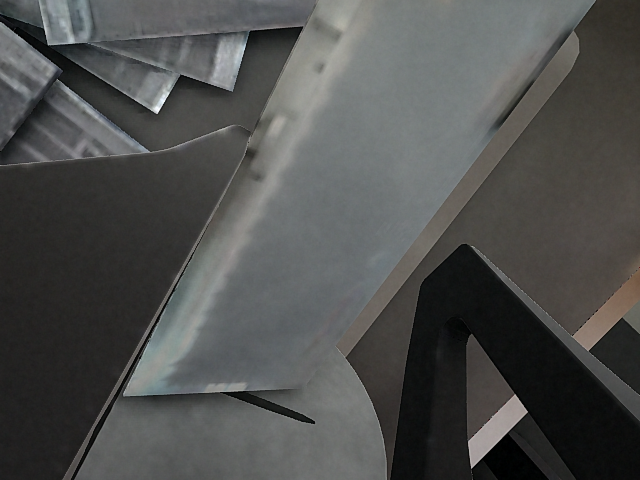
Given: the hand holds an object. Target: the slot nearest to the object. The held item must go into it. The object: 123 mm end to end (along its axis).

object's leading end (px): (224, 390)
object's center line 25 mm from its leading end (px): (268, 321)
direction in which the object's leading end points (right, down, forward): [-0.48, 0.75, 0.45]
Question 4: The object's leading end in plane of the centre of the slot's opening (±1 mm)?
no
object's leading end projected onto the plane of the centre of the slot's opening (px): (218, 398)
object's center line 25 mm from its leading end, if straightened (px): (269, 321)
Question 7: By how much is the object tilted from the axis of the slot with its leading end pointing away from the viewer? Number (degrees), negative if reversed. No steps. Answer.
0
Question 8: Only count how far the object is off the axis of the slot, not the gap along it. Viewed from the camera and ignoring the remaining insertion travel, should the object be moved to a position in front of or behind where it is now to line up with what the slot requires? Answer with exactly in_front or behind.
behind
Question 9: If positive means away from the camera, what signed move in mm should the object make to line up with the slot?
+4 mm
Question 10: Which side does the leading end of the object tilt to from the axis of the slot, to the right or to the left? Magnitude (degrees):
0°
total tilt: 1°
